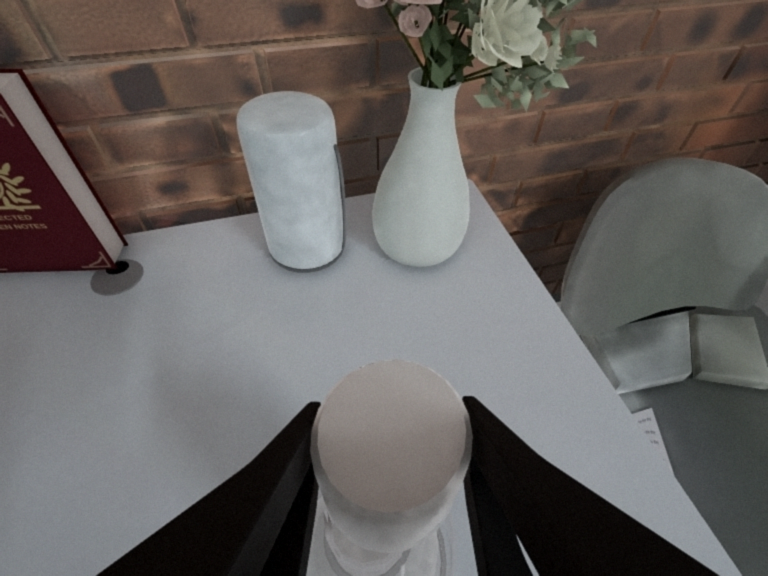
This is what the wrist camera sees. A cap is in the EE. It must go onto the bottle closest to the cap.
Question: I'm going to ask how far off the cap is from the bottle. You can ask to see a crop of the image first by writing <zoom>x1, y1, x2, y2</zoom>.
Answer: <zoom>250, 296, 530, 576</zoom>
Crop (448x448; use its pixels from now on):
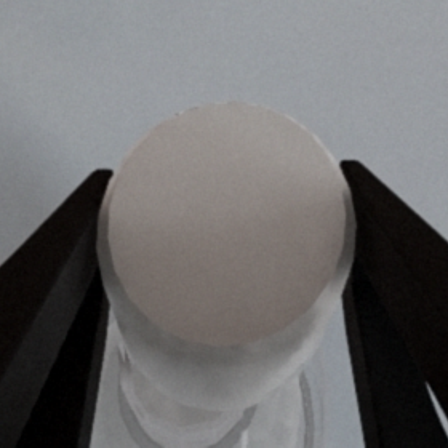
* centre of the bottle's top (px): [188, 350]
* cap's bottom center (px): [224, 281]
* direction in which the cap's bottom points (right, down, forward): [0.00, 0.65, 0.76]
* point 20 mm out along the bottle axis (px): [187, 327]

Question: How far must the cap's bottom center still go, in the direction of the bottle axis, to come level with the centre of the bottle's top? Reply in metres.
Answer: Can't tell exactly when looking along the axis: roughly 0.0390 to 0.0580 m. A look from the side would help.
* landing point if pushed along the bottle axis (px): [217, 355]
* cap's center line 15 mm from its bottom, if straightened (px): [227, 250]

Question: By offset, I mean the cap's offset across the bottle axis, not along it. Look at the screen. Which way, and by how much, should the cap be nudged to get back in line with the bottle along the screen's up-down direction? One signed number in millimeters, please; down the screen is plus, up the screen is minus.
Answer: -0.9 mm

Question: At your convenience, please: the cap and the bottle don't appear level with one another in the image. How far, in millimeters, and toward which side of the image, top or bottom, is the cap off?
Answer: Toward the bottom, 0.9 mm
